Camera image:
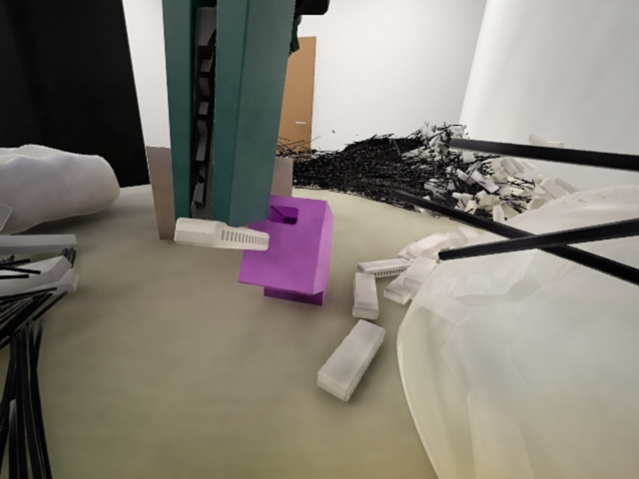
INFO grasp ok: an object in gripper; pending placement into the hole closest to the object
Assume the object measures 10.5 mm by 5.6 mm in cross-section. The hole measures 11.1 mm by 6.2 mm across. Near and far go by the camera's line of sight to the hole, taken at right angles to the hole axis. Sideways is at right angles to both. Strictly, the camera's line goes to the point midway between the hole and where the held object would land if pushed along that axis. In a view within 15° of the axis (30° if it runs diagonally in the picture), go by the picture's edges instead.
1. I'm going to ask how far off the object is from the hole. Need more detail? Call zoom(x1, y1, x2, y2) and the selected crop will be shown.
zoom(160, 150, 340, 330)
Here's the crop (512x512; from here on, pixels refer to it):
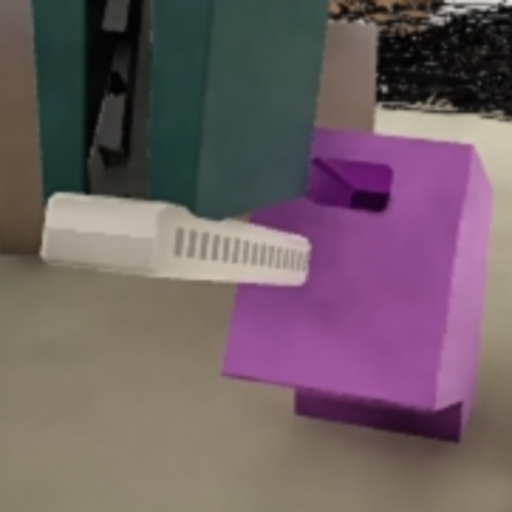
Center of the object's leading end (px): [268, 258]
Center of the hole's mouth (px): [348, 184]
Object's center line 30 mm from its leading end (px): [118, 235]
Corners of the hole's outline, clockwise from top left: [311, 155], [394, 165], [386, 213], [303, 202]
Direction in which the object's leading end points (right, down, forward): [0.15, 0.06, 0.99]
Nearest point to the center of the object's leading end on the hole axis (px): [330, 169]
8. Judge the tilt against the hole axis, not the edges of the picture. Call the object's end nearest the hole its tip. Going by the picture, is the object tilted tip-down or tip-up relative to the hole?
tip-up
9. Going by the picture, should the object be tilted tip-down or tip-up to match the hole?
tip-down
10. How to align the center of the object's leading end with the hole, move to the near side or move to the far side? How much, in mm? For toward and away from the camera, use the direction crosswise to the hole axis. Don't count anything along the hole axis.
Near side, 1.3 mm
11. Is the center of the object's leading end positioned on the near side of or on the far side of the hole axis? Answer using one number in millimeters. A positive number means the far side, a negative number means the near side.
+1.3
